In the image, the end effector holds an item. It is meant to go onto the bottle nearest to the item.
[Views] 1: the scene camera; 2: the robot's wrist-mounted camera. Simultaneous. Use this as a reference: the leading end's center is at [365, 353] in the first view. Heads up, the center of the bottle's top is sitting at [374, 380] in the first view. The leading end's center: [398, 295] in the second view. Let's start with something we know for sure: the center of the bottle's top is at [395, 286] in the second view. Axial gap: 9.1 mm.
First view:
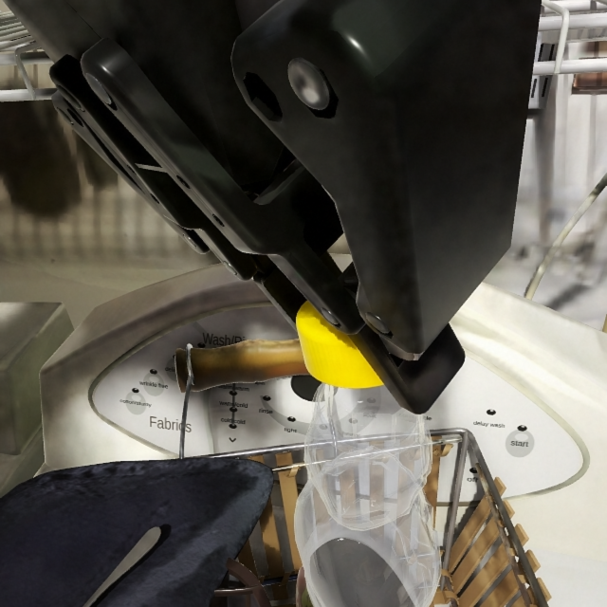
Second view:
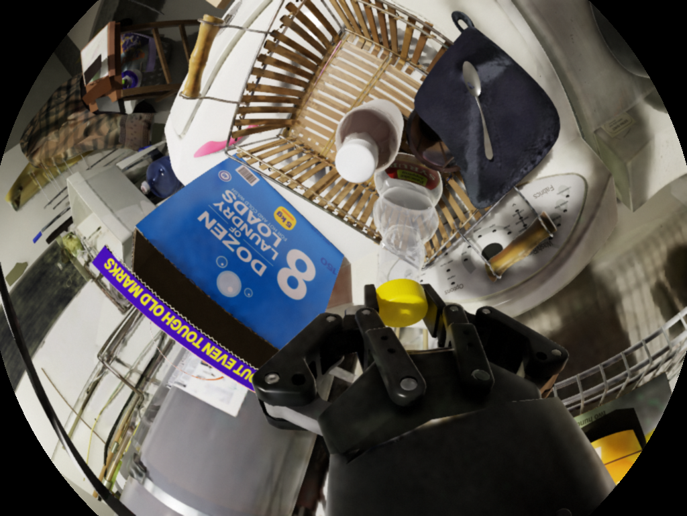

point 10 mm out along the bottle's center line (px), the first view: [374, 354]
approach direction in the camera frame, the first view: [0.08, 0.80, 0.59]
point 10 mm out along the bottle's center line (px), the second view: [394, 297]
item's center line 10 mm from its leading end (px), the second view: [400, 307]
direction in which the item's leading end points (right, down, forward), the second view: [0.01, -0.66, 0.75]
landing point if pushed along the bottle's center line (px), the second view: [399, 286]
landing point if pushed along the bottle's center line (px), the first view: [365, 375]
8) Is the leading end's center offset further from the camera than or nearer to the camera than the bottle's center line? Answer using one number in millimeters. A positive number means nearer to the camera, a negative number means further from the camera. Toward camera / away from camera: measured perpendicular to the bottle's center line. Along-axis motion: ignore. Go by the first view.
-1.7
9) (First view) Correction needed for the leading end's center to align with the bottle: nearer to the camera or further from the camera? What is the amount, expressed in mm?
1.7 mm nearer
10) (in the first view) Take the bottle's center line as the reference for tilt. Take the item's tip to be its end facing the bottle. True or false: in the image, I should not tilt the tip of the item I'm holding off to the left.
False
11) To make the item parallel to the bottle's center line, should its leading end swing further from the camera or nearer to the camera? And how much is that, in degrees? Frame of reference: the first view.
11 degrees further
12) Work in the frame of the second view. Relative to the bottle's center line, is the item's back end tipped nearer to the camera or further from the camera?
further
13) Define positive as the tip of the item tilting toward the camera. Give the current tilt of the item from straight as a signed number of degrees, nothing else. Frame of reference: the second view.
2
